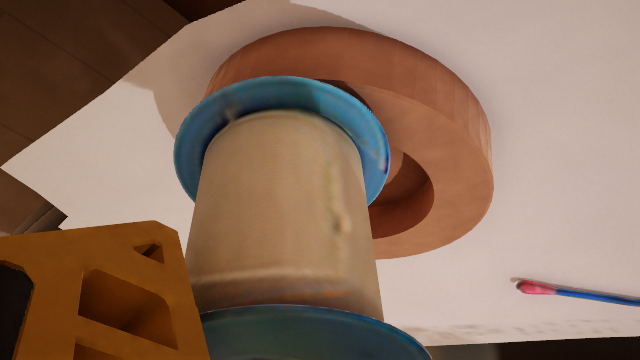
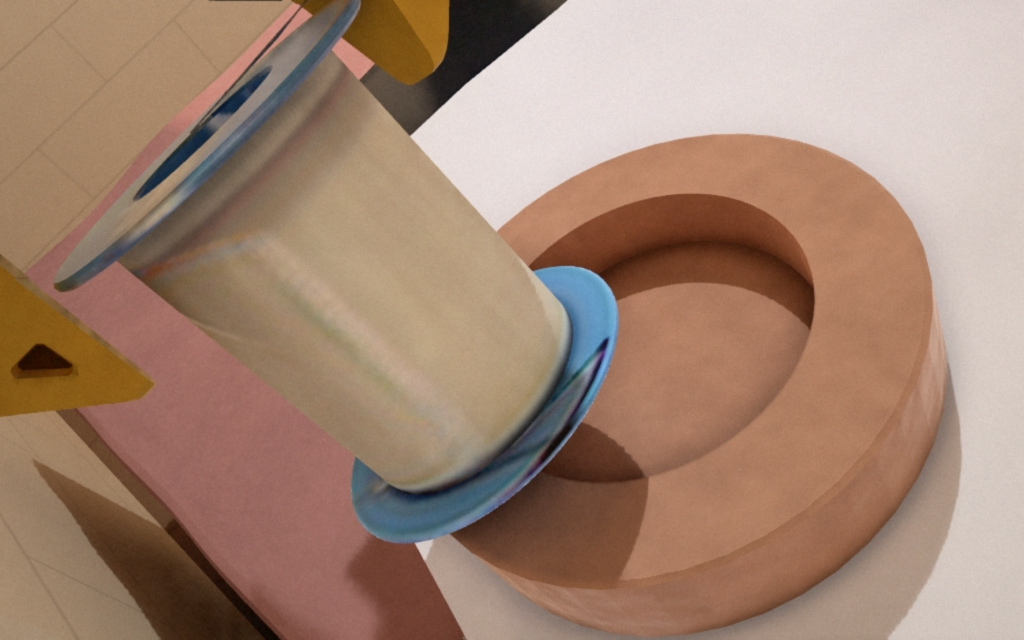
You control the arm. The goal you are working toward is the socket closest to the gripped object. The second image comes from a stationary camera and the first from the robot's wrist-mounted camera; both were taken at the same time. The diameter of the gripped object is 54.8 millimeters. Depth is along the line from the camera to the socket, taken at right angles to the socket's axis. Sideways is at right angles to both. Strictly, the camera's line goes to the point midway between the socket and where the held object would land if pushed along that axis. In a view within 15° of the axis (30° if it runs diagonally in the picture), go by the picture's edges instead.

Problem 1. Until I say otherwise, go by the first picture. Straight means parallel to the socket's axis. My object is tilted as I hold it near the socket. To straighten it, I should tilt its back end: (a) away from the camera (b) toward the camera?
a
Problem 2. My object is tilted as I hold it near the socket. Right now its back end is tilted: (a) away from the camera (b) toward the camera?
b
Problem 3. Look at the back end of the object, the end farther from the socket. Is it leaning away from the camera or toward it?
Toward it
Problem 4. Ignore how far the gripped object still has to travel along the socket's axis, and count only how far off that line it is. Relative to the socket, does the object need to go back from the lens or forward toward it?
Back from the lens, 23.0 mm.
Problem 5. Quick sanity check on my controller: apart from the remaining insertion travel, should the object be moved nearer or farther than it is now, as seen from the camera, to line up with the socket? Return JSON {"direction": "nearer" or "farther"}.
{"direction": "farther"}
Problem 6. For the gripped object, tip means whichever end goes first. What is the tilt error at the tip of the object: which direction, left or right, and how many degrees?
Left, 9.5°
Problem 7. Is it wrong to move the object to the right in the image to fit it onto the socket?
No
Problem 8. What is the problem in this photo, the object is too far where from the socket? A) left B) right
A
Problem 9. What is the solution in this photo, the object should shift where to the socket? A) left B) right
B
